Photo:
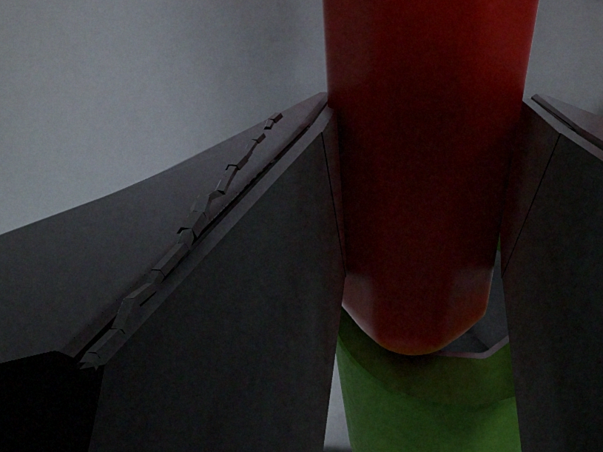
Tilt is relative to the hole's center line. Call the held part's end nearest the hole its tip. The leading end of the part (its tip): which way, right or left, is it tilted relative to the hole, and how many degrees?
Left, 2°
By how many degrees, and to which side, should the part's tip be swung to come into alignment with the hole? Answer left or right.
2 degrees, right
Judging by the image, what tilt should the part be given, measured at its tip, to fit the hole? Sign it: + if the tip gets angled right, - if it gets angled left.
2°
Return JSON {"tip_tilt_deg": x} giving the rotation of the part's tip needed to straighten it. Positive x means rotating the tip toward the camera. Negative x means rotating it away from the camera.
{"tip_tilt_deg": -6}
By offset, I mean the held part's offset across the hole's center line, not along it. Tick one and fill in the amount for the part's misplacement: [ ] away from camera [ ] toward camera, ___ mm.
Toward camera, 5.4 mm
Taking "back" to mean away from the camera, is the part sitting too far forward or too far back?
too far forward
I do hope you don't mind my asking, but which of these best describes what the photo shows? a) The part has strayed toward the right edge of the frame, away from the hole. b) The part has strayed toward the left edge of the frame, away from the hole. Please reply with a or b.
b
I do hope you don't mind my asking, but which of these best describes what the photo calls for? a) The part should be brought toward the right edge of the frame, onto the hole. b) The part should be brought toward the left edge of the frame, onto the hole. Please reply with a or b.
a
